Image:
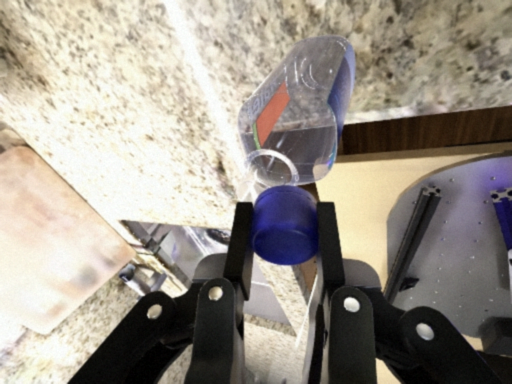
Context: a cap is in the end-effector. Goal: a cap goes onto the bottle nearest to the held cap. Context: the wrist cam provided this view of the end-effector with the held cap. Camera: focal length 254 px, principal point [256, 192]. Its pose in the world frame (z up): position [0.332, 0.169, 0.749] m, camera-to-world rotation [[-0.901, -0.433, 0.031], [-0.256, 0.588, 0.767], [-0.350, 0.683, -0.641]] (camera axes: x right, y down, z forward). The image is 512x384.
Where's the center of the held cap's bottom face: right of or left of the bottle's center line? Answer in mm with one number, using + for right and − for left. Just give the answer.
14.9
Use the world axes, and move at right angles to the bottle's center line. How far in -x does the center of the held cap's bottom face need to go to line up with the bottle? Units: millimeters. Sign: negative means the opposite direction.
-14.6
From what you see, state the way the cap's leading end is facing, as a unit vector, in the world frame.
[0.22, 0.14, -0.97]
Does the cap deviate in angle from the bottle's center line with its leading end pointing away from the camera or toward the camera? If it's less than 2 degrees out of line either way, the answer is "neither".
Away
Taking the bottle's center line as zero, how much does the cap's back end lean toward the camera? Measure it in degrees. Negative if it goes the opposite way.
7.7
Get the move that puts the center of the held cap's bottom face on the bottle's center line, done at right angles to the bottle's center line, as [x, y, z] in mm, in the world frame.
[14.6, 7.0, 0.0]
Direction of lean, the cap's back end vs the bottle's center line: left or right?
Right
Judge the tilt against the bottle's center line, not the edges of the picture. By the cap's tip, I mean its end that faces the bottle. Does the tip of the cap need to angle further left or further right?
Further right
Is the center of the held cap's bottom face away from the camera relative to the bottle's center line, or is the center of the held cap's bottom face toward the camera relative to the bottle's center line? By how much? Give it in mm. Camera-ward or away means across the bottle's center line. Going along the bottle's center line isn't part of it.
6.2 mm toward
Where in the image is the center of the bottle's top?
[258, 197]
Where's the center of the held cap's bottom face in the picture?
[285, 208]
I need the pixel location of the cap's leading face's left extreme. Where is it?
[255, 200]
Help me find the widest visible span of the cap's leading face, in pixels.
64
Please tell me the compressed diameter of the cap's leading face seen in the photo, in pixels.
44
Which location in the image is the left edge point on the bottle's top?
[235, 187]
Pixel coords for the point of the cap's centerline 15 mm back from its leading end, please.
[284, 233]
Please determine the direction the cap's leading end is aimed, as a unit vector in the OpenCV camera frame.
[0.10, -0.67, 0.73]
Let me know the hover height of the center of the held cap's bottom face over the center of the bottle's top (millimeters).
4.8
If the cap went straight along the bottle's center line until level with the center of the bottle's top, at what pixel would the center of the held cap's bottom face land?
[288, 201]
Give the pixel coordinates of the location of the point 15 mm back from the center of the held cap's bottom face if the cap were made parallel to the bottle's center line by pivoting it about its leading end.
[276, 233]
